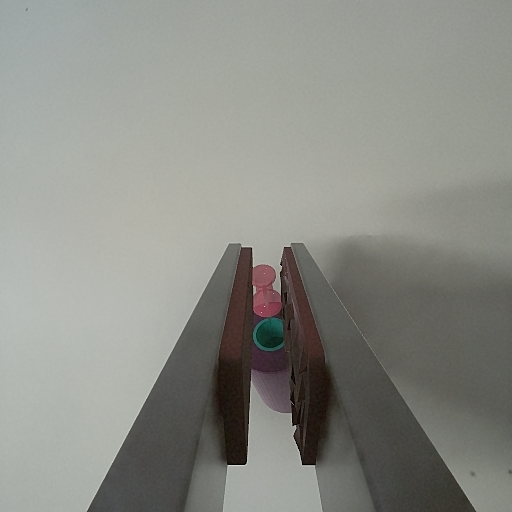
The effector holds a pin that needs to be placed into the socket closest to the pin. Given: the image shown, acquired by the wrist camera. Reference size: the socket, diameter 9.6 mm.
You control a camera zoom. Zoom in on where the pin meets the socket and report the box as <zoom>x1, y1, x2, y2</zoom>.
<zoom>190, 240, 310, 360</zoom>
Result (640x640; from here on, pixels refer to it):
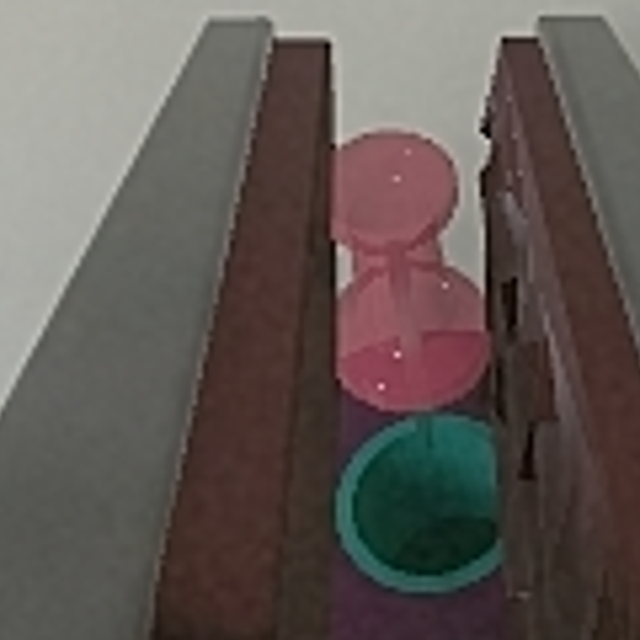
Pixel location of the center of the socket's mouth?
(432, 499)
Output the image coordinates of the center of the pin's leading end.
(429, 449)
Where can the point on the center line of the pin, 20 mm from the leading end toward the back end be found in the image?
(392, 228)
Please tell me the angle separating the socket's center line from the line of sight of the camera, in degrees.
31.5°
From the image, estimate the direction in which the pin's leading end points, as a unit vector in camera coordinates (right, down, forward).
[0.13, 0.72, 0.69]
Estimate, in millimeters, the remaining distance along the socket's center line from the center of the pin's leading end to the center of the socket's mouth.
1 mm
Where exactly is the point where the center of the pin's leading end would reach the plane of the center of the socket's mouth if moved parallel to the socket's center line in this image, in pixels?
(432, 460)
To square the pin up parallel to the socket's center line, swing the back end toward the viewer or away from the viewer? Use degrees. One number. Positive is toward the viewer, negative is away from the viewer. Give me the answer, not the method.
-1.2
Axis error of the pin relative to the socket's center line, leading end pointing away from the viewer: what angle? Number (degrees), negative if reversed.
1.2
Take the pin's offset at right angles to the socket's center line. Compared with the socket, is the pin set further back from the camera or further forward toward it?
Further back
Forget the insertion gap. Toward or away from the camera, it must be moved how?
Toward the camera
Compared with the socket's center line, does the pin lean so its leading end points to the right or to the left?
Left
